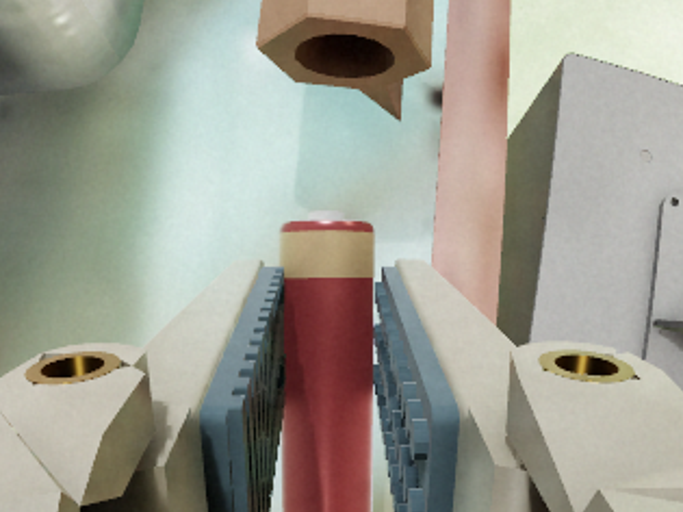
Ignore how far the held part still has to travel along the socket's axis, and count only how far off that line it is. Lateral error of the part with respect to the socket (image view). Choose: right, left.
Left
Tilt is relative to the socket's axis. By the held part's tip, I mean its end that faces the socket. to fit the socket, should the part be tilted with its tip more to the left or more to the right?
right
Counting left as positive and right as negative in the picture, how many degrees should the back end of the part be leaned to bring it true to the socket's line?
4°
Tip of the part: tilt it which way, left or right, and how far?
4° to the right
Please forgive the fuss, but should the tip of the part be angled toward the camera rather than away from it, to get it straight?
No
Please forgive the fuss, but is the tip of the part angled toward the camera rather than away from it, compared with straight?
Yes
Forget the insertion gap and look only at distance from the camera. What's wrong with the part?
Too far from the camera.
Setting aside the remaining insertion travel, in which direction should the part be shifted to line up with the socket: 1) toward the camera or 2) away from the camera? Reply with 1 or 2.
1
